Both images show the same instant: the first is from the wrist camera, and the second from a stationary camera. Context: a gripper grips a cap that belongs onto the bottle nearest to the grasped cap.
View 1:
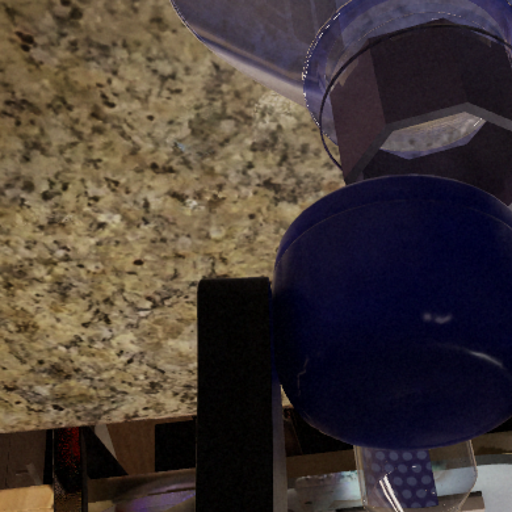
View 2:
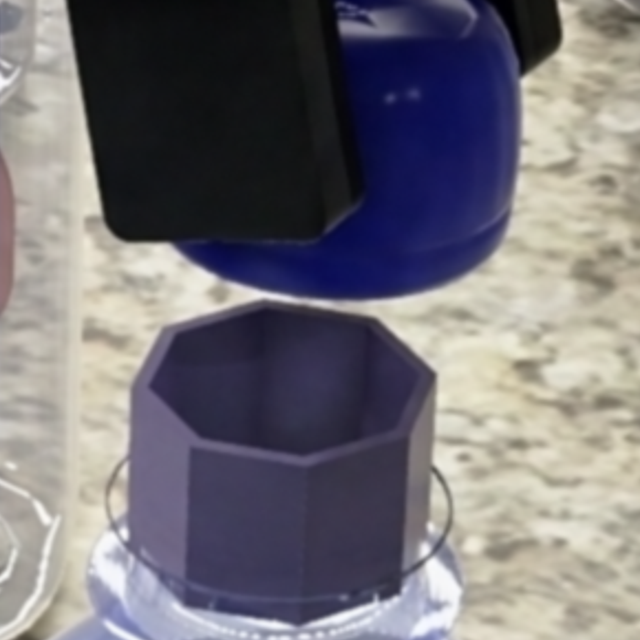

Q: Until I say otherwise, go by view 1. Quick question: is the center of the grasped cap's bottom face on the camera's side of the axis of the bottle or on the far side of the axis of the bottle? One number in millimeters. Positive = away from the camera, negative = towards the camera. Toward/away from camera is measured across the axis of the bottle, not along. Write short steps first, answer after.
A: View 1: leading end at (403, 256), bottle at (445, 181)
View 2: leading end at (327, 225), bottle at (284, 380)
Let g be the gap along the axis, d the offset away from view 1's camera, and s the offset to the right in view 1
s ≈ -7.2 mm
In view 1 it looks 7.6 mm out along the axis: 0.73 g + 0.68 d + 0.03 s = 7.6
In view 2 it looks 3.1 mm across the axis (right is positive): -0.96 d - 0.27 s = 3.1
Solving: g = 11.8 mm, d = -1.2 mm
Answer: -1.2

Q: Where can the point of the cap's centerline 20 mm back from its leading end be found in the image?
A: (413, 396)

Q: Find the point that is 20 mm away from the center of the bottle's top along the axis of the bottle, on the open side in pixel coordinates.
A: (475, 301)

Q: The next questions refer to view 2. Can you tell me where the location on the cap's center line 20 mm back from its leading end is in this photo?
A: (342, 11)

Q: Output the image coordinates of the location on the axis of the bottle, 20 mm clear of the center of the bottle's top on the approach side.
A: (292, 181)

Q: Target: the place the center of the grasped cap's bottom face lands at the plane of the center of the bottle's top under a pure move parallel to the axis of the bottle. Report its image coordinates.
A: (321, 340)

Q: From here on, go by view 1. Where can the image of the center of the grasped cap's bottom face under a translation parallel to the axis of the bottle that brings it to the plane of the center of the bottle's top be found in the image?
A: (389, 188)

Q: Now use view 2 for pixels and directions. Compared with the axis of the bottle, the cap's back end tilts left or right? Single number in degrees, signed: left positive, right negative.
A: -1
